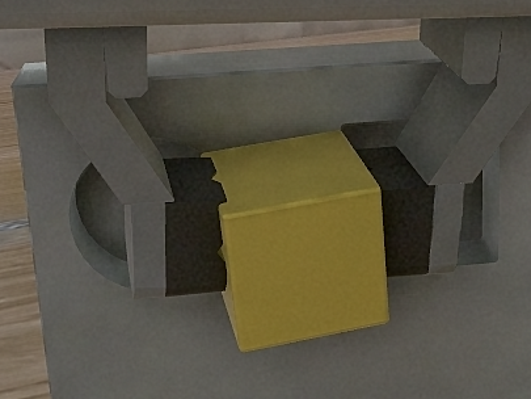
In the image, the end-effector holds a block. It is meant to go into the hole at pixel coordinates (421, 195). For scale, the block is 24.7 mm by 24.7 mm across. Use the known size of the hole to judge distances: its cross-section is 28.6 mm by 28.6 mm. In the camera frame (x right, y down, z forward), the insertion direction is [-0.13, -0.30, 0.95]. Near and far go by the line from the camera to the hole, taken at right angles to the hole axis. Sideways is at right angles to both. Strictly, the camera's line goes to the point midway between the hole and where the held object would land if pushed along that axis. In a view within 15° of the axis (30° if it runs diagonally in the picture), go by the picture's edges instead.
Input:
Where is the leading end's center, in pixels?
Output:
(278, 204)

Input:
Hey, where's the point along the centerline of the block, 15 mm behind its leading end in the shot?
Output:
(296, 243)

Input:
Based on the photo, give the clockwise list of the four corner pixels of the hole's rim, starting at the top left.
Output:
(340, 123), (500, 112), (498, 262), (345, 275)

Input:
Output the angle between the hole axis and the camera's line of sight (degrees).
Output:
22

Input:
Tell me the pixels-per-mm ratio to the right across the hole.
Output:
5.6

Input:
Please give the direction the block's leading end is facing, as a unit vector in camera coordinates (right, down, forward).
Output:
[-0.24, -0.39, 0.89]

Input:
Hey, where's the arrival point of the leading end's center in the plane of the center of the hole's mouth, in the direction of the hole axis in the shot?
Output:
(276, 200)

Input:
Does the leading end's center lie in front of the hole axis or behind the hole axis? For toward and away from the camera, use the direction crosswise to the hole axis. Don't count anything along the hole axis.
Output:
In front

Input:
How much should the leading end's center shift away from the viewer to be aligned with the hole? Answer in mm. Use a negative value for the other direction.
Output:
+10.4

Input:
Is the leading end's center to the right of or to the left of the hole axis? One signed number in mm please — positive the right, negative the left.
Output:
-23.9

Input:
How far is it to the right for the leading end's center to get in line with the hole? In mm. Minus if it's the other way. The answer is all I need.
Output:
+23.9

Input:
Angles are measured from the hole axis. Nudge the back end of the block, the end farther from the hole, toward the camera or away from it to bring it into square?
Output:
Toward the camera

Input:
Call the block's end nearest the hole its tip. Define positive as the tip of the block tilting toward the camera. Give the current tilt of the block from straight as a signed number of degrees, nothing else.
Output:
8

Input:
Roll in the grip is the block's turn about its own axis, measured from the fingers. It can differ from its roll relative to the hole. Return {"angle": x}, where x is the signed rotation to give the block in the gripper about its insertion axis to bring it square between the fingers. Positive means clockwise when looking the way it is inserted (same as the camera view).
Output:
{"angle": 7}

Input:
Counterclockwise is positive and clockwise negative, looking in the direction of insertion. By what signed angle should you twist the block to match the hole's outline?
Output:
-4°

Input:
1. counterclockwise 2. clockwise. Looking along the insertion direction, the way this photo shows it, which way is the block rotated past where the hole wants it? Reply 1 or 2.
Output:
1

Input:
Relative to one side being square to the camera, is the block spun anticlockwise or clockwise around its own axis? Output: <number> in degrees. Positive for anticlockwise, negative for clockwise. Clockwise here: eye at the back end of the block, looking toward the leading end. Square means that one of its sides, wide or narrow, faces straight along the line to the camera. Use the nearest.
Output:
-17
